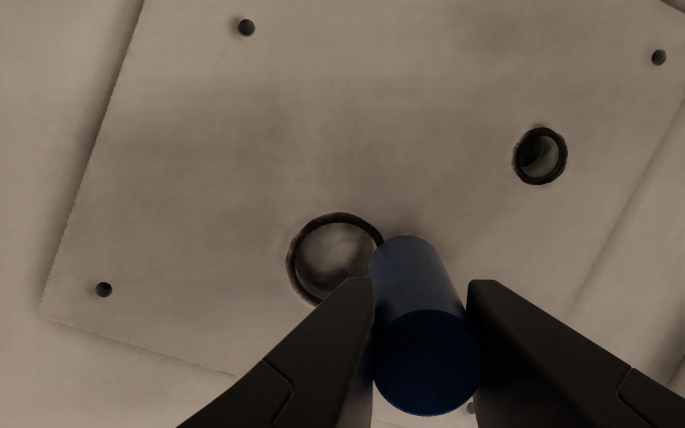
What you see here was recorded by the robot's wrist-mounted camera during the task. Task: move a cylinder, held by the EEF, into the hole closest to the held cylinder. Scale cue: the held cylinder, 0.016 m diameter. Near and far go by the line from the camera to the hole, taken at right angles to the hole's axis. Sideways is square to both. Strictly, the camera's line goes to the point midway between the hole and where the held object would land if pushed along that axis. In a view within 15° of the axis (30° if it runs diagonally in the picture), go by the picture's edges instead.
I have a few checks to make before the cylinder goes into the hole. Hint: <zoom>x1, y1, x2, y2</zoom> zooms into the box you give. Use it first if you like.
<zoom>250, 108, 570, 428</zoom>
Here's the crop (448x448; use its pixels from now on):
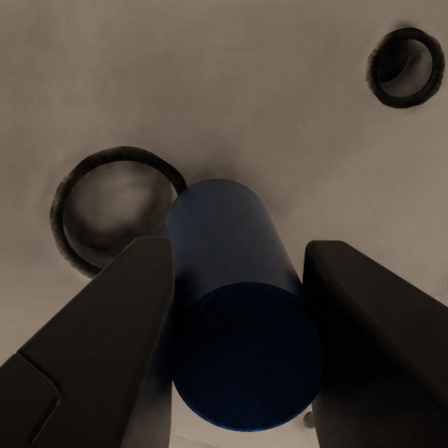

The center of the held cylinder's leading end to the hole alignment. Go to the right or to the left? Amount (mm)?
12.2 mm left

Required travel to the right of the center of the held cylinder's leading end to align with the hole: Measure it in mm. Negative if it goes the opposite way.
-12.2

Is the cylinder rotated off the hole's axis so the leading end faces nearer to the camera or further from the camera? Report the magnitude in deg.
10° further

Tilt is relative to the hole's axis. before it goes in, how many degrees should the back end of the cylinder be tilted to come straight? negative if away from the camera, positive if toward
-10°

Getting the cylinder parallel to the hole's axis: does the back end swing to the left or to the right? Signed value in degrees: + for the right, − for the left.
6

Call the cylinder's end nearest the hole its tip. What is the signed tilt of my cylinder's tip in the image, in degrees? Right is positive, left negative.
6°

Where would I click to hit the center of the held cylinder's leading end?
(217, 229)

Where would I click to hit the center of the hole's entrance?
(122, 217)

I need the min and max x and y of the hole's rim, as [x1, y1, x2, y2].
[62, 160, 181, 271]

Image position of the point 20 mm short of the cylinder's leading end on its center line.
(227, 270)

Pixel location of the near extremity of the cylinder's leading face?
(195, 182)

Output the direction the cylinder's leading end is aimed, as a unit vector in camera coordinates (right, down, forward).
[0.03, -0.18, 0.98]

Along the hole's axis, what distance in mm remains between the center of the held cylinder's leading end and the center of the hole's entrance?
7.2 mm

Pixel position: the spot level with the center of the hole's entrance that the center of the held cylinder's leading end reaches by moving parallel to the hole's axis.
(206, 212)

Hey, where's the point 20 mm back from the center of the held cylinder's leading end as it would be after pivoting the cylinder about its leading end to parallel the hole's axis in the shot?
(252, 287)
